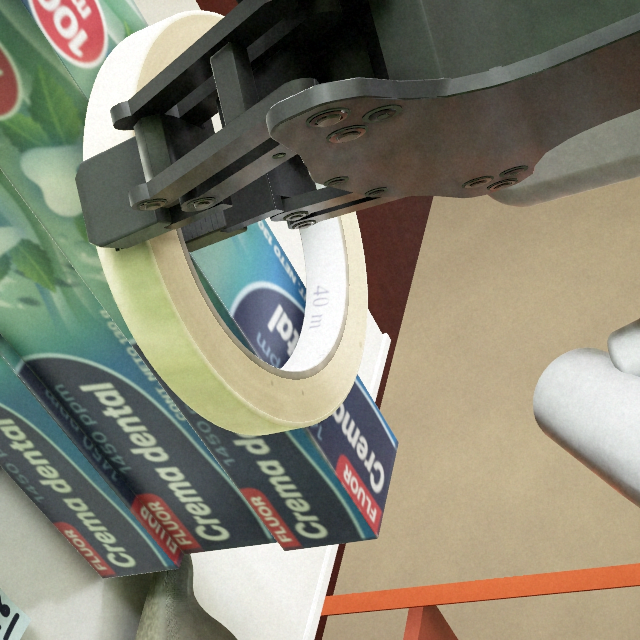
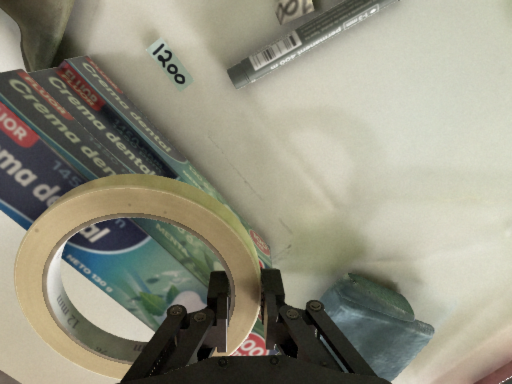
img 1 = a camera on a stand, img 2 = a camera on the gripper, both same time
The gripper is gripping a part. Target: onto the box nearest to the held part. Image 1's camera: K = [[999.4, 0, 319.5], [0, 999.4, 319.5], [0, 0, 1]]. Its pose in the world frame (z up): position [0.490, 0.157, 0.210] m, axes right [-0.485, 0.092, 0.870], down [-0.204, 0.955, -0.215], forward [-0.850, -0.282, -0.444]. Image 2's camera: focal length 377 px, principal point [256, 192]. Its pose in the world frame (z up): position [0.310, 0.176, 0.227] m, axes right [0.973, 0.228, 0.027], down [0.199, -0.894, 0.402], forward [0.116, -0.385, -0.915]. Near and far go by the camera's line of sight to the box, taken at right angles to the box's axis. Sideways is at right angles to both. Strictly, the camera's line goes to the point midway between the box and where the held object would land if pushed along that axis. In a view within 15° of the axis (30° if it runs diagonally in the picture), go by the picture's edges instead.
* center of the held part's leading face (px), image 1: [226, 230]

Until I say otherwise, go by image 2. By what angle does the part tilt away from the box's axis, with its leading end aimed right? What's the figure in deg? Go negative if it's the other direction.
-1

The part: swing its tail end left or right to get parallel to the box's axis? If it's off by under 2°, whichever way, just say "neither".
neither

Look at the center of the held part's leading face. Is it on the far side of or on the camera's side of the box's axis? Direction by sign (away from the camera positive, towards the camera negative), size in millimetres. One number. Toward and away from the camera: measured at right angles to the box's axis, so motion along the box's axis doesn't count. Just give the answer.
+2

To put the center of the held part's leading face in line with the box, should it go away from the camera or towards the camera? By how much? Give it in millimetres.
towards, 2 mm
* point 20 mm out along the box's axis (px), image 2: [109, 291]
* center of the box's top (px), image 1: [248, 262]
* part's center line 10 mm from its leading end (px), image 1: [259, 220]
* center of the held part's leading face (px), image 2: [147, 278]
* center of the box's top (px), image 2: [123, 263]

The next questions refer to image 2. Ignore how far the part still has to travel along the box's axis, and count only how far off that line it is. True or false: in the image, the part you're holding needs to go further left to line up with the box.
True

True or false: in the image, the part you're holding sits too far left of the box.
False
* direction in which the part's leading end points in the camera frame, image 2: [-0.05, -0.40, 0.91]
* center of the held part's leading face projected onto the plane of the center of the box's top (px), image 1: [222, 232]
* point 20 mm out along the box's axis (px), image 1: [314, 244]
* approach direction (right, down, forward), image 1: [-0.87, 0.22, 0.44]
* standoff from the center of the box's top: 1 mm
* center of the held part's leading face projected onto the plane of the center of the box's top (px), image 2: [148, 277]
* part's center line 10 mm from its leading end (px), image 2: [142, 292]
